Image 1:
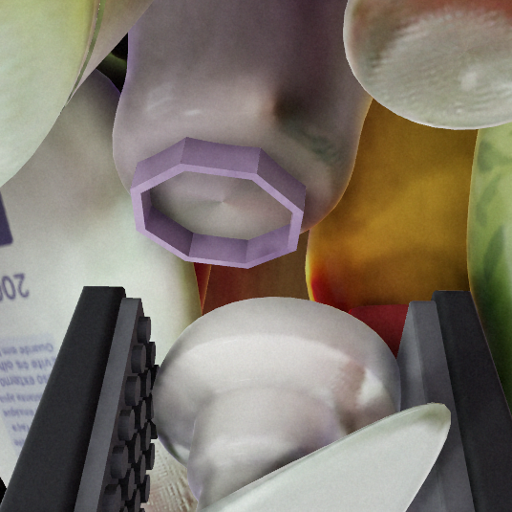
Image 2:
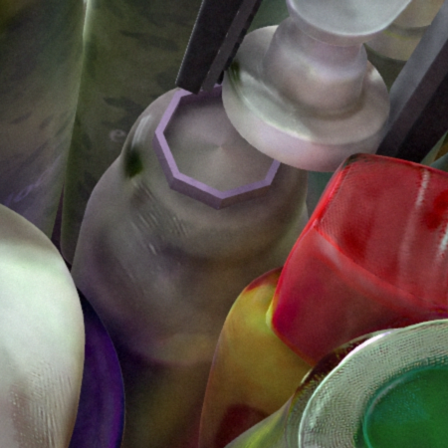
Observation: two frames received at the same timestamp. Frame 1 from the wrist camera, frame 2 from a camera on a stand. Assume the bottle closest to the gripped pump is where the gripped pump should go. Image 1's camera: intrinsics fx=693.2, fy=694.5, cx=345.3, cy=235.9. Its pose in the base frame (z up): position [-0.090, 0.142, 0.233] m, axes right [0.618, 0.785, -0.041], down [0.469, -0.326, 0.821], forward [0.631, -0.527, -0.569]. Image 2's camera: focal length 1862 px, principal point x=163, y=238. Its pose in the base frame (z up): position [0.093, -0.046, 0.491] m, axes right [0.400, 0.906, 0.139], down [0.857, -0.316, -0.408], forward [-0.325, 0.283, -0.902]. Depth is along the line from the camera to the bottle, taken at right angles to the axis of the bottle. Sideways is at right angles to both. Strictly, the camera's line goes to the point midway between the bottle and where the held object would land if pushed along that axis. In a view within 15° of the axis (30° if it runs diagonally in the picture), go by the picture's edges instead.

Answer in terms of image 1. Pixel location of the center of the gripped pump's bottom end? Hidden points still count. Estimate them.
x=284, y=381
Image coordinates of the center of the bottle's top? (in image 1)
x=217, y=221
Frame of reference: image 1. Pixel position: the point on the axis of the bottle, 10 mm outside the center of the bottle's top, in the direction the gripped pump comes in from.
x=206, y=278
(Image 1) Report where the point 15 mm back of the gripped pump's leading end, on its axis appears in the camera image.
x=273, y=478
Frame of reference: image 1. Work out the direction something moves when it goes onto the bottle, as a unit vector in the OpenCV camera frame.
[0.04, -0.82, 0.57]
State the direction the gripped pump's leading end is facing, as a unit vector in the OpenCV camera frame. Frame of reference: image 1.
[0.01, -0.58, 0.82]
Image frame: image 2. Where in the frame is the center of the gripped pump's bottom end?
x=301, y=113
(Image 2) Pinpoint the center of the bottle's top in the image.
x=222, y=137
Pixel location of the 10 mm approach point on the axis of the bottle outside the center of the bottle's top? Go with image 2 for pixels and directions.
x=231, y=113
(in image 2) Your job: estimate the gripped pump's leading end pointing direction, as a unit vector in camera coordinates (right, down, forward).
[-0.25, 0.67, 0.70]
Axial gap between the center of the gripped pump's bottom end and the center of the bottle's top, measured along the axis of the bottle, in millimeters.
23 mm
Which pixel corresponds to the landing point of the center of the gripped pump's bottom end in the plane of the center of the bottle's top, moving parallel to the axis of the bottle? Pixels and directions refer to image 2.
x=276, y=169
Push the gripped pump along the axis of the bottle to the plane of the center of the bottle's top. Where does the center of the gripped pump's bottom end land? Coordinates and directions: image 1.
x=298, y=236
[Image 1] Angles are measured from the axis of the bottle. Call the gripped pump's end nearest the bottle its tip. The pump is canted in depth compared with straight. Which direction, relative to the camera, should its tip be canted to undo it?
Toward the camera
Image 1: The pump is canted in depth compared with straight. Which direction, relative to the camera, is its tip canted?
Away from the camera
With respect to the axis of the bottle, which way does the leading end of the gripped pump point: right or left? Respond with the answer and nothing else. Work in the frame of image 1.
right
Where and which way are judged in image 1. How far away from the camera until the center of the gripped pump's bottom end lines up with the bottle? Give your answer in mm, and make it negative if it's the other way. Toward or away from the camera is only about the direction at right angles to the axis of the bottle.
-1
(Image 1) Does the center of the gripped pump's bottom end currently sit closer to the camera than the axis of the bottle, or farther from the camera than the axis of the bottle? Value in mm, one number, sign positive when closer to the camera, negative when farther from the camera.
-1
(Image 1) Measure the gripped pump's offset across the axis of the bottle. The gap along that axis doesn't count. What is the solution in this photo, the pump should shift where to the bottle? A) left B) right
A
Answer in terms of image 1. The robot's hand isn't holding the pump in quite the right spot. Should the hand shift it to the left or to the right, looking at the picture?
It should shift it to the left.
